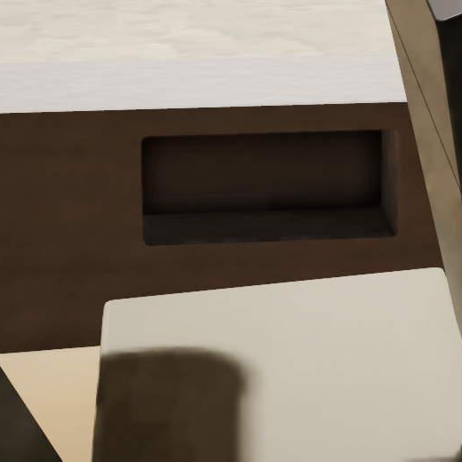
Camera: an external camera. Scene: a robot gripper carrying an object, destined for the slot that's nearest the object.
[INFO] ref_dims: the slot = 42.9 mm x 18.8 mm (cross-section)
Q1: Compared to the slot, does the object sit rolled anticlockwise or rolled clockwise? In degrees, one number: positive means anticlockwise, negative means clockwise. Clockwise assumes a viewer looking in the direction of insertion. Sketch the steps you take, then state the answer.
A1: Across its leading end, its midline runs from (110, 366) to (448, 331)
Matched to the slot, that would run from (109, 352) to (449, 344)
So it's rolled about 5° anticlockwise
=> 5
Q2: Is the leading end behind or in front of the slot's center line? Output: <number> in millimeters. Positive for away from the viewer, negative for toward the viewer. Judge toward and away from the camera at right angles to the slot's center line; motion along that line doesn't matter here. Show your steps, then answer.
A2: Leading end at (280, 348), slot at (270, 187)
Gap along the axis ≈ 97.4 mm
Pushed straight in, it lands at (221, 158)
Its miss has a component of 43.2 px toward the viewer
Scale that way ≈ 5.8 px/mm
Offset = 43.2 / 5.8 = 7.4 mm
=> -7.4
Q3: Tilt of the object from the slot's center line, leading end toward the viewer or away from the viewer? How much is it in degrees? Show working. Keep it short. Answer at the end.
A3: If it were straight, the object would be seen about 20° from end-on
It's seen about 22° from end-on
Its tail end leans 22 - 20 = 2° away from the viewer, so its leading end points toward the viewer
=> 2° toward
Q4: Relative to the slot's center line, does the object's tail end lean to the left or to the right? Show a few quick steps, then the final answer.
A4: Leading end at (280, 348)
30 mm back along its center line: (293, 448)
If it were straight, that would be at (307, 436)
The difference has a component of 17.5 px to the left
At about 9.04 px/mm, that's 17.5 / 9.04 = 1.9 mm
Its tail end leans asin(1.9 / 30) = 4° that way, so its leading end points to the right
=> left
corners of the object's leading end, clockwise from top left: (102, 298), (443, 263), (453, 397), (118, 432)
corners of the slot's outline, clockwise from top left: (140, 136), (398, 128), (397, 237), (142, 246)
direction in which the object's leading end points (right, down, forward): [-0.08, -0.27, 0.96]
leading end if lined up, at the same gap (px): (345, 385)
